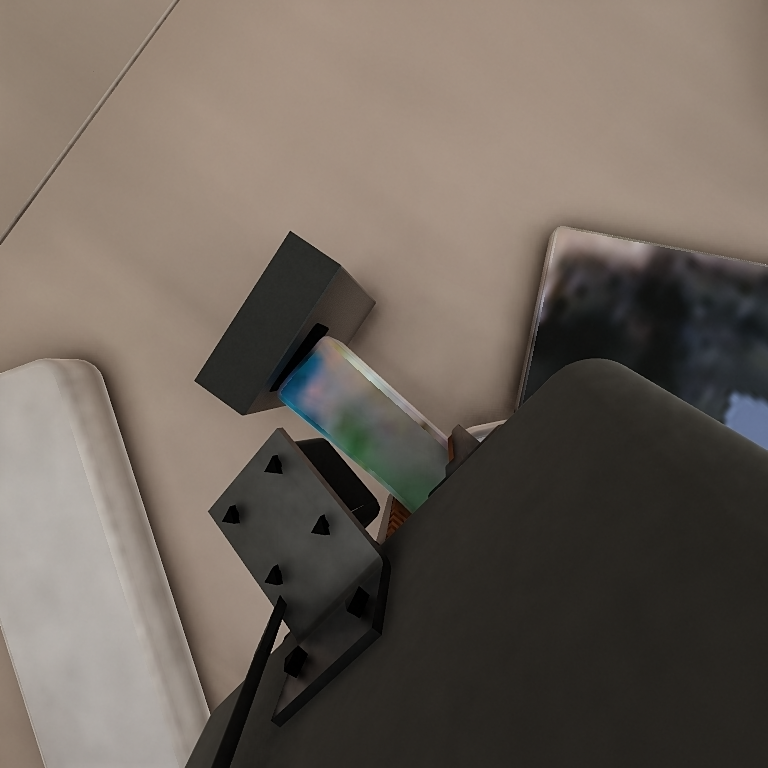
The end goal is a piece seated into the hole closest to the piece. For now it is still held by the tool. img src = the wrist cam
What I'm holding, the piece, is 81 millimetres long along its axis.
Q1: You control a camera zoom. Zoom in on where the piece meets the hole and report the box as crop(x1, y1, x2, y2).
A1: crop(220, 250, 510, 540)
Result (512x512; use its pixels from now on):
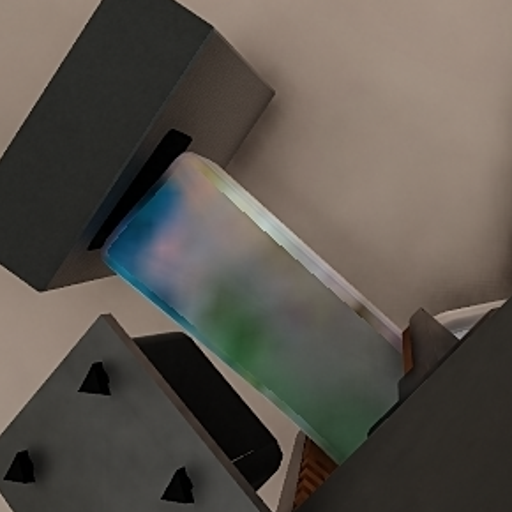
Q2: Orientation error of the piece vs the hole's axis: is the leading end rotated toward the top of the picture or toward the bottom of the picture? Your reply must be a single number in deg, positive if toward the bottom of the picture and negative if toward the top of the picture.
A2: -6
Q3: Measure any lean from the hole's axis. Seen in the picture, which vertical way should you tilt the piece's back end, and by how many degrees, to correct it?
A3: Up, 6°
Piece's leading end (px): [151, 199]
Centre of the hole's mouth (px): [142, 190]
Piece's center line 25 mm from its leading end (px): [235, 272]
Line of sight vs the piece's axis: 77°
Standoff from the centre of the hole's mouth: 2.3 mm
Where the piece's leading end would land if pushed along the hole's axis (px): [143, 193]
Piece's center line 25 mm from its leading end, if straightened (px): [242, 263]
